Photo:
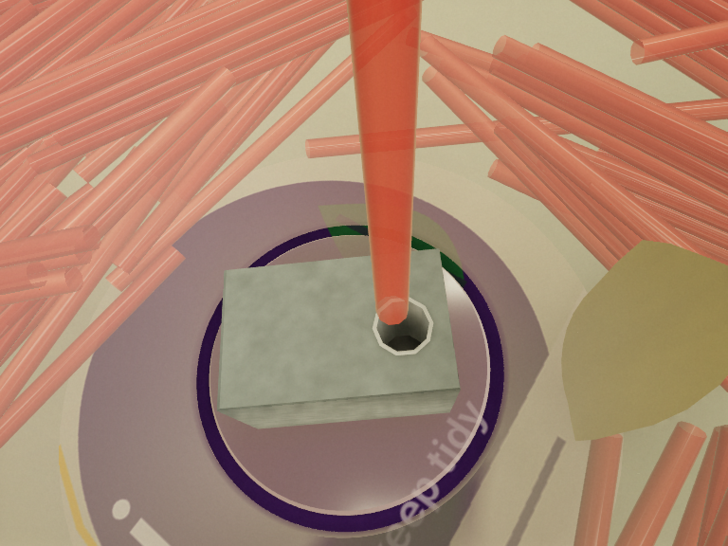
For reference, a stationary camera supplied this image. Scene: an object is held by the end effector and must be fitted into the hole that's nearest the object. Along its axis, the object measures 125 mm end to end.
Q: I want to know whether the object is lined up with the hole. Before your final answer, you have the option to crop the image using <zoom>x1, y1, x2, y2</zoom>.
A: <zoom>300, 220, 450, 370</zoom>
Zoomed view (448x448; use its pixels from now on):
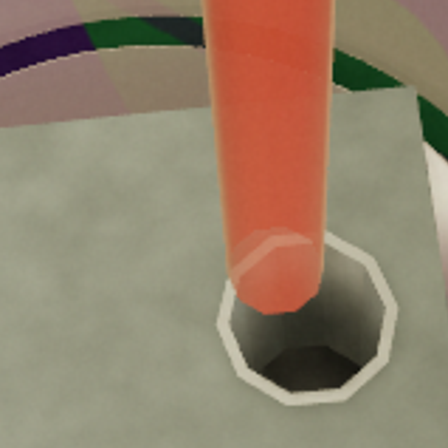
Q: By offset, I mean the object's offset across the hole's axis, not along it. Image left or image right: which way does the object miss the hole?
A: Image left
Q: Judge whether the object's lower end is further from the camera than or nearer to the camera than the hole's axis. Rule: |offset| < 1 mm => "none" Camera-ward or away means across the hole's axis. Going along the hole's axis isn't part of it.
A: none
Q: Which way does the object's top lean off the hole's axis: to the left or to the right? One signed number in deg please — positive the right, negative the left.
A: +2
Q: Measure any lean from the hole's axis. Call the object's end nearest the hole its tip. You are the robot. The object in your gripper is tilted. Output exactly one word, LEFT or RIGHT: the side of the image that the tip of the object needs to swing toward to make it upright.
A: RIGHT
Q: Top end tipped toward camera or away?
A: away
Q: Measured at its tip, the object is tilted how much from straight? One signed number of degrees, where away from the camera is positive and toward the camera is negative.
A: -4°
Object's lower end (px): (275, 269)
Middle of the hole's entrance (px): (307, 316)
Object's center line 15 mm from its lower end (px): (272, 141)
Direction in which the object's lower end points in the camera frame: [0.06, 0.48, 0.88]
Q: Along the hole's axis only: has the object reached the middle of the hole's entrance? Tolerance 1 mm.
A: No
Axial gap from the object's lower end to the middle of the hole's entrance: 7.9 mm
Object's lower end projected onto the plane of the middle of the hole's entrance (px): (279, 313)
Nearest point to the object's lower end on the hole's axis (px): (305, 273)
